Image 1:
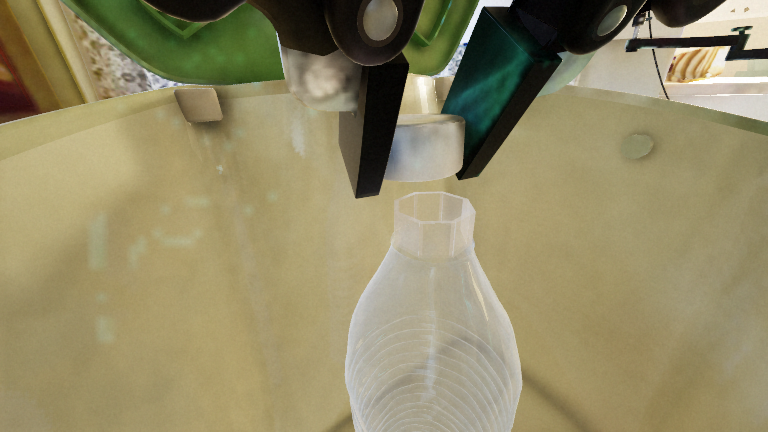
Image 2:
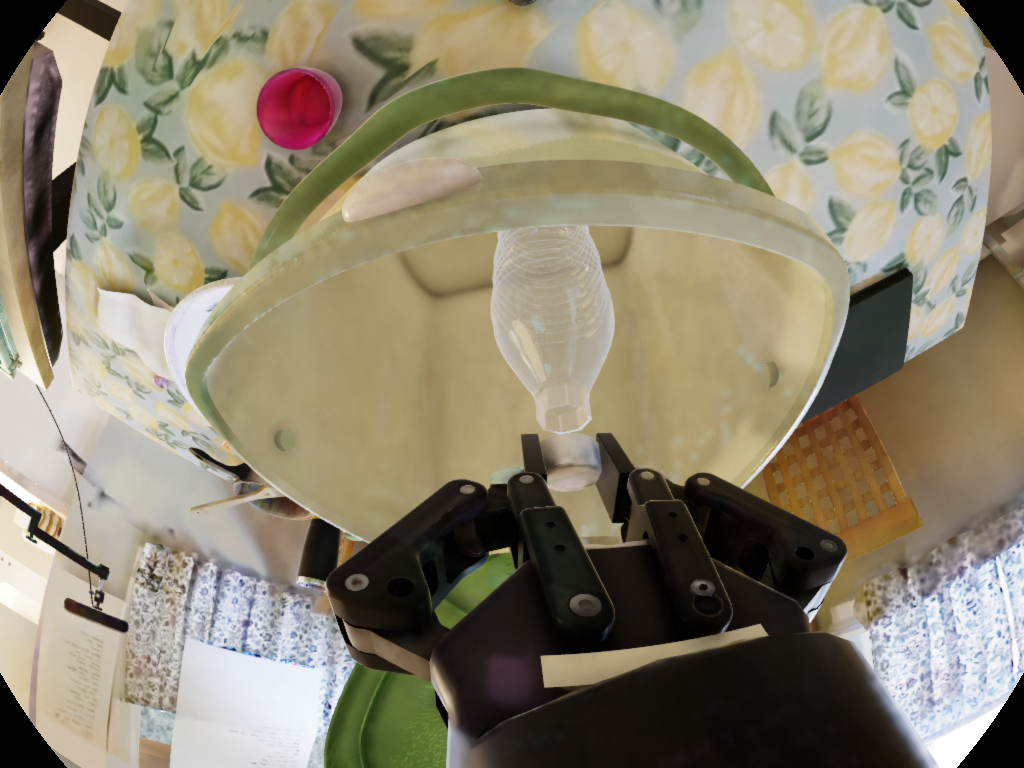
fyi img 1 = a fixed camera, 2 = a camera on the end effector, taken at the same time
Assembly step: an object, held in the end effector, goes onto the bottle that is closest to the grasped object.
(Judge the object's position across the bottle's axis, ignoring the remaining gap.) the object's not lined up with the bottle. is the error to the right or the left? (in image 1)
to the left
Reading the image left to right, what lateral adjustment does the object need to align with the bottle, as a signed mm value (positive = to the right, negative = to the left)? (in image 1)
+6 mm
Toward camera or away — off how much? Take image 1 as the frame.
8 mm away from the camera.
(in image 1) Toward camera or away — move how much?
8 mm toward the camera.
